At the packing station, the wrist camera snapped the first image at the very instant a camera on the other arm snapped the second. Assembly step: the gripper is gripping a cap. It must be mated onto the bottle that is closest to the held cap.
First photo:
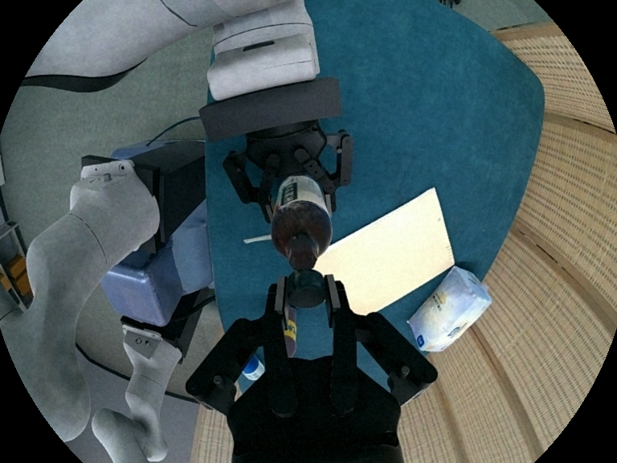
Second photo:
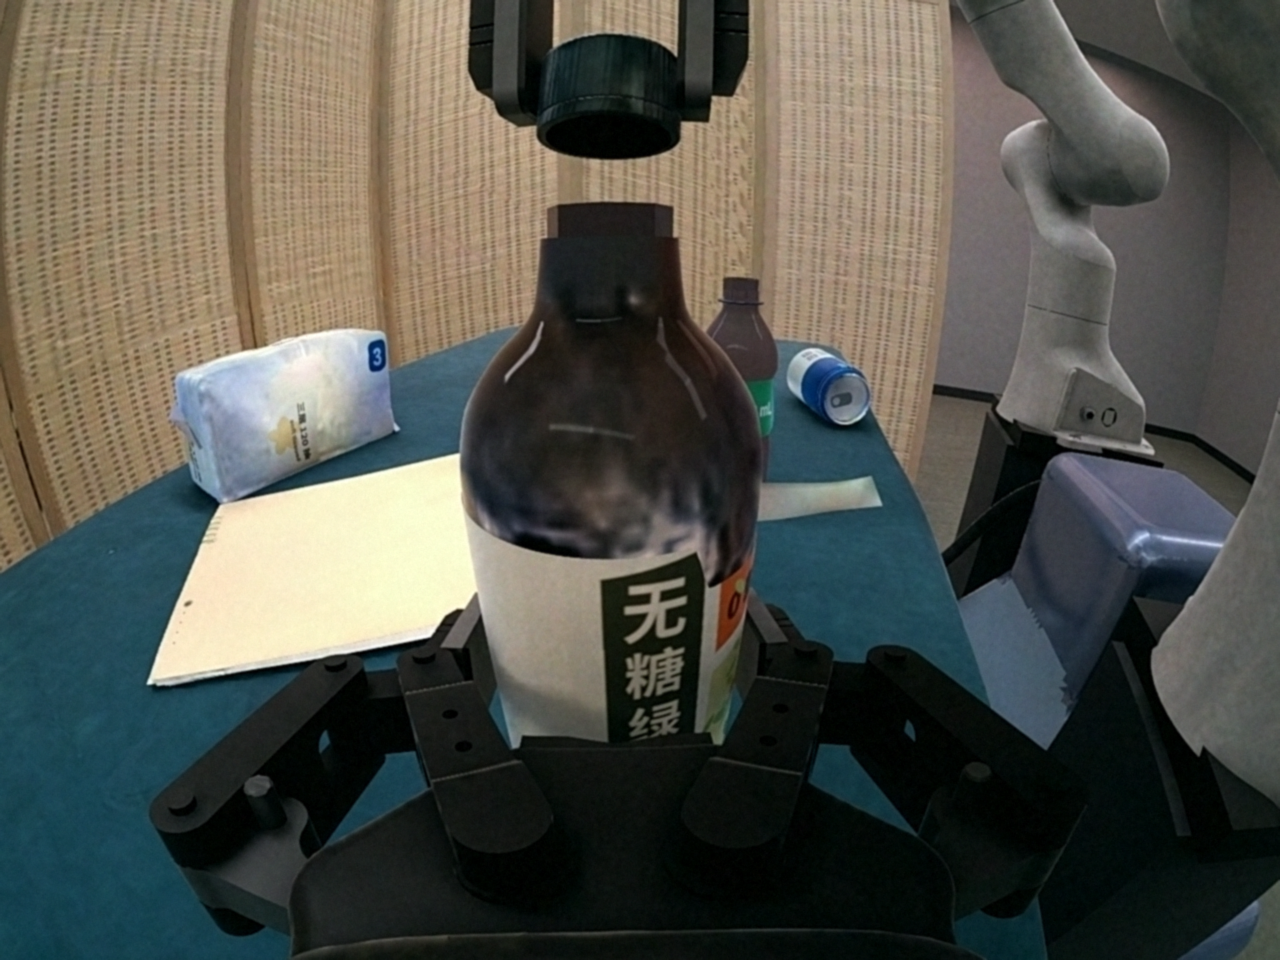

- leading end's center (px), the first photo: (305, 280)
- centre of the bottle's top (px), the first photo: (302, 261)
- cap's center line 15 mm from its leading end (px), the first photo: (306, 295)
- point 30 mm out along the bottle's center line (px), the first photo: (303, 285)
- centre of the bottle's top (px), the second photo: (610, 205)
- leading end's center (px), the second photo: (608, 138)
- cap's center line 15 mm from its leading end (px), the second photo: (610, 78)
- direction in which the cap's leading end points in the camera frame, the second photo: [-0.02, 0.97, 0.24]
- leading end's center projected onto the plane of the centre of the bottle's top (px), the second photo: (607, 208)
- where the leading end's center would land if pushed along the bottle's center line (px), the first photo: (305, 268)
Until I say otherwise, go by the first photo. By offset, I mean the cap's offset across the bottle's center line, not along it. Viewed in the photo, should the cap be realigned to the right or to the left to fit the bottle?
Left
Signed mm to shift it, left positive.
2 mm
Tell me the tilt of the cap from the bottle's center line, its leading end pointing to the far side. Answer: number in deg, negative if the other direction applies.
-10
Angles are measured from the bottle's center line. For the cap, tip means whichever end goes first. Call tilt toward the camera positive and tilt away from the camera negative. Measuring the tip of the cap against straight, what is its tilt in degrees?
+10°
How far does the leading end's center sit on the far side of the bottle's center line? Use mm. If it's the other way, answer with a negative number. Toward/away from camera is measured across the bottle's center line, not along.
+8
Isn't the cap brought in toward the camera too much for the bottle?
No
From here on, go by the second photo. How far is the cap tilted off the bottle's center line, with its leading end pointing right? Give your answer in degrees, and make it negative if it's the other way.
-1
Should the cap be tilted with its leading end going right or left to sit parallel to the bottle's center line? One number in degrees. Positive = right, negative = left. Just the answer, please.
+1
